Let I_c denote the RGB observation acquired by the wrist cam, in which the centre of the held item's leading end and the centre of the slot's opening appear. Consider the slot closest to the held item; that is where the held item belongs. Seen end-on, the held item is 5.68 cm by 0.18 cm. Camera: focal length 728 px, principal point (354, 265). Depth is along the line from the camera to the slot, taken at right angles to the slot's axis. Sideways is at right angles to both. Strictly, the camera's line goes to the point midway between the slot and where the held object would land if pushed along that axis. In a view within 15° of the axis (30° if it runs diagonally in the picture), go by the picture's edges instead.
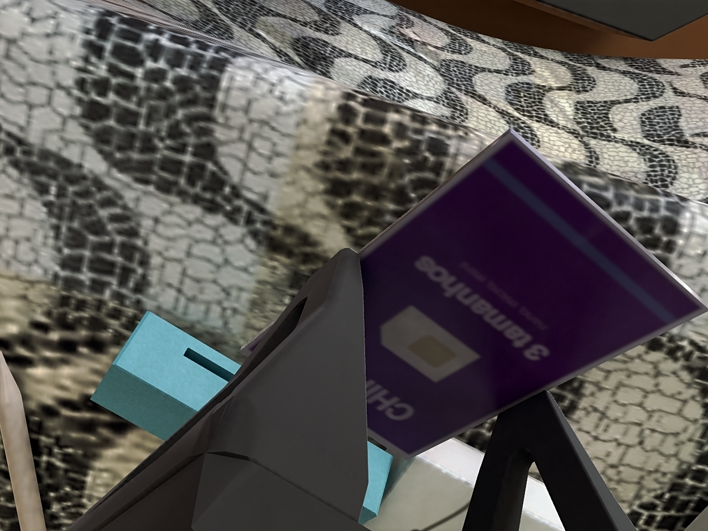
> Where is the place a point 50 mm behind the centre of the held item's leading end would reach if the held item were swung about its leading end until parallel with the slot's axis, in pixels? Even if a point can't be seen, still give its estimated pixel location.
(436, 317)

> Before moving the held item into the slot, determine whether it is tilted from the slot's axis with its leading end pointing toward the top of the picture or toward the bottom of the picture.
Up

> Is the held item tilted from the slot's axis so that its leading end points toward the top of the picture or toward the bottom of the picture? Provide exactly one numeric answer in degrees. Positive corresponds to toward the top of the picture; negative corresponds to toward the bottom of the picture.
5

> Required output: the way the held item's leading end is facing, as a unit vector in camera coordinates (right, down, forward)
[-0.61, 0.49, 0.62]

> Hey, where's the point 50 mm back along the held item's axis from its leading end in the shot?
(460, 322)

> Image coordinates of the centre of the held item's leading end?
(327, 405)

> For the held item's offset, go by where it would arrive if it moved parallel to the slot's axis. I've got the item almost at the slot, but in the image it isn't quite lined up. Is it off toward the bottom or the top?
bottom

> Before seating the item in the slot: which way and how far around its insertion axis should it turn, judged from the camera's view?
clockwise 3°

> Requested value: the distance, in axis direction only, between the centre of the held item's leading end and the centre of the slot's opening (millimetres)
26 mm

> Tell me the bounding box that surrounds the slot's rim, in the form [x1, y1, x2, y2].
[183, 347, 353, 453]

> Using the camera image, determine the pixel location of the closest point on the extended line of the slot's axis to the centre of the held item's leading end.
(310, 365)

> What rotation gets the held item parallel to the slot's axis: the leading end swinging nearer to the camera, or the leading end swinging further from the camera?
Further

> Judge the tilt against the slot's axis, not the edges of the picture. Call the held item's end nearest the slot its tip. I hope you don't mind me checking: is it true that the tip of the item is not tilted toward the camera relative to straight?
No

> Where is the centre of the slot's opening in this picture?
(271, 401)

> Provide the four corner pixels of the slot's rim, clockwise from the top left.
(187, 347), (353, 444), (350, 453), (183, 355)

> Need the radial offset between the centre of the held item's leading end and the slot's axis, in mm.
12 mm
